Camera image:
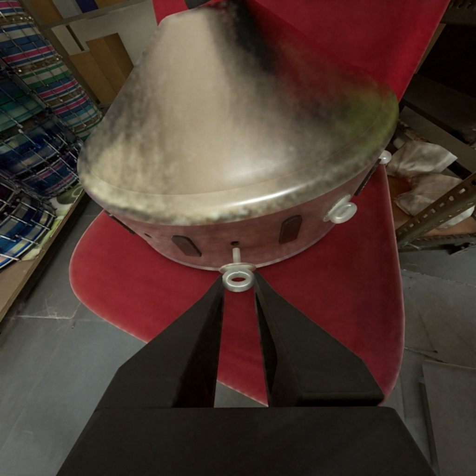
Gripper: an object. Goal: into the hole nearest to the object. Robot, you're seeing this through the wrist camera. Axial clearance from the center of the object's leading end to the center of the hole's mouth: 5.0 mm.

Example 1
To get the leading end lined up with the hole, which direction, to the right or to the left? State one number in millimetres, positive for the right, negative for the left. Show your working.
Leading end at [236, 249], hole at [235, 243]
Gap along the axis ≈ 5.0 mm
Pushed straight in, it lands at [235, 243]
Its miss has a component of 0.7 px to the right
Scale that way ≈ 1.25 px/mm
Offset = 0.7 / 1.25 = 0.6 mm
Answer: -0.6
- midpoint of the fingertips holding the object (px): [238, 279]
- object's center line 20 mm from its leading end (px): [238, 274]
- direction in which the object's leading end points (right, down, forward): [-0.08, -0.89, 0.45]
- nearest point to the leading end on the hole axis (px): [235, 249]
